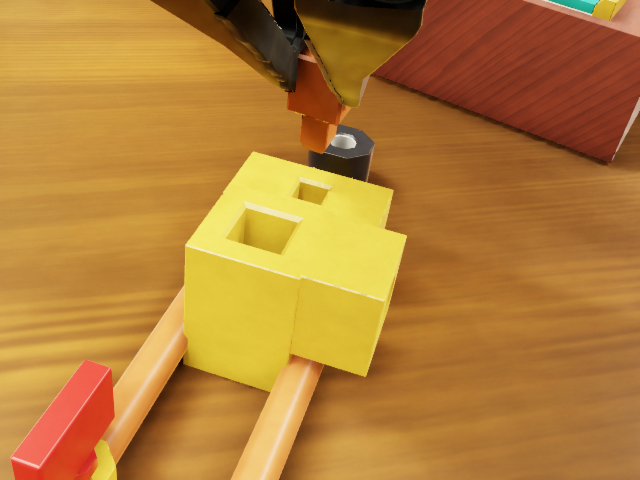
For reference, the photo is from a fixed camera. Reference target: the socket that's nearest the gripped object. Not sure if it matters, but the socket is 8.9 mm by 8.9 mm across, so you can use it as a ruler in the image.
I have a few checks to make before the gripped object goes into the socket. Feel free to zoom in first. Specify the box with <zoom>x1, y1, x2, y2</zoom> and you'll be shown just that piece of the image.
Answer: <zoom>170, 30, 380, 240</zoom>
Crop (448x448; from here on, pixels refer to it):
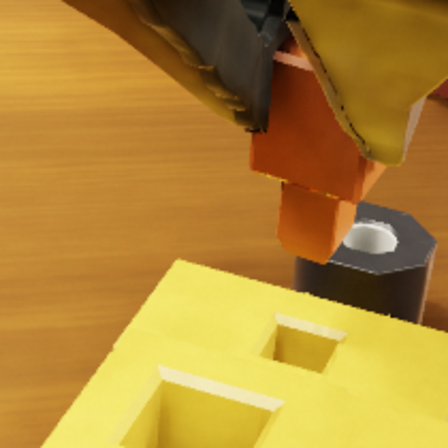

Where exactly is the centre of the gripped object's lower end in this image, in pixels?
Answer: [312, 248]

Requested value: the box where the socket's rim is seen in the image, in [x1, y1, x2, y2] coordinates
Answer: [254, 315, 344, 372]

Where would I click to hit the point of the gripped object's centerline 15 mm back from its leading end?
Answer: [325, 149]

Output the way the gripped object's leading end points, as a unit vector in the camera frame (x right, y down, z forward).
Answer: [-0.11, 0.74, 0.66]

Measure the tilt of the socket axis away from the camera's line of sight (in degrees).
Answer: 55

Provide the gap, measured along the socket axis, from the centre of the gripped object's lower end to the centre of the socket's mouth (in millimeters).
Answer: 11

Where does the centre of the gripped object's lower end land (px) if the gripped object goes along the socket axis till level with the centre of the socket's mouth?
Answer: [302, 320]

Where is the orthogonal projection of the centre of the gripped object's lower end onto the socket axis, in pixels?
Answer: [310, 271]

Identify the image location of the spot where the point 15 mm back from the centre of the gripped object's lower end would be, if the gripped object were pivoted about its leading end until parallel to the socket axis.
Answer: [327, 147]

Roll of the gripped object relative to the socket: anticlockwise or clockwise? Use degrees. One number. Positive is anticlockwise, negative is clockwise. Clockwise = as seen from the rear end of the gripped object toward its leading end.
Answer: -5

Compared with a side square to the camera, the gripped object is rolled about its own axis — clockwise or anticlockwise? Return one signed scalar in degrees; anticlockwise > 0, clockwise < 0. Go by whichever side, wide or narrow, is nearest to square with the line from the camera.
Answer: -18

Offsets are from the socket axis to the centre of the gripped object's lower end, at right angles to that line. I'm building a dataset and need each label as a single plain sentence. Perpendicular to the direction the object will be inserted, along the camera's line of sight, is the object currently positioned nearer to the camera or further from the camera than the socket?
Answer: It is positioned further from the camera.

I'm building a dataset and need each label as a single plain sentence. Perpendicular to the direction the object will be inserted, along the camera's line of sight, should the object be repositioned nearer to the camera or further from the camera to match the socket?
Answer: It should be repositioned nearer to the camera.

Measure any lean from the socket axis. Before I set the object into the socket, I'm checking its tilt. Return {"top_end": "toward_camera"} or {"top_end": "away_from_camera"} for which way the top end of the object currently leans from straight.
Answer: {"top_end": "toward_camera"}

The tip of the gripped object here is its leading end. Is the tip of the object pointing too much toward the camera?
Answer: No

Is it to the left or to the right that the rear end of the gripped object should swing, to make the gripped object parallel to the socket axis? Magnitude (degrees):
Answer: 1° right

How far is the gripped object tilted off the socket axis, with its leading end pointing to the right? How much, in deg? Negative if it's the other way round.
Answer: 1
